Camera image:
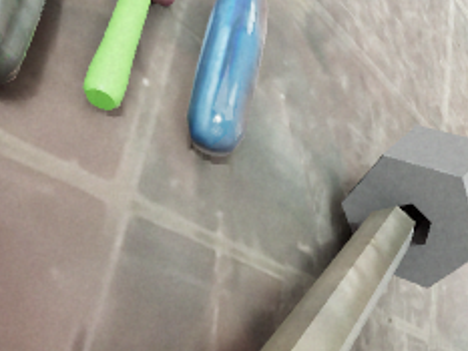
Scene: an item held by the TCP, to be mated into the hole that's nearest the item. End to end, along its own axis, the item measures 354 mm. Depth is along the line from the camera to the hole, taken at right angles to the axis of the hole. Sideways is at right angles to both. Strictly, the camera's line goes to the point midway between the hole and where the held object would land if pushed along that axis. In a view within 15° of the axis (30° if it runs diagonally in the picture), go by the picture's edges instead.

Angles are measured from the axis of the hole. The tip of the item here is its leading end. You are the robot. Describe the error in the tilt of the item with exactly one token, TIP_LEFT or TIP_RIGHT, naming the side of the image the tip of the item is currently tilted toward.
TIP_LEFT

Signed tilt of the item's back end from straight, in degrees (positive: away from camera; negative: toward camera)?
-7°

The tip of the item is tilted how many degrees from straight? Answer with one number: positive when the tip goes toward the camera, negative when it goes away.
-7°

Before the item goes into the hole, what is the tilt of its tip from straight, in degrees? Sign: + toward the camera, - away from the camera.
-7°

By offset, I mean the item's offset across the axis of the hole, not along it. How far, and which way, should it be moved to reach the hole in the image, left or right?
4.8 mm right

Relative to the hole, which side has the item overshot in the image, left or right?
Left
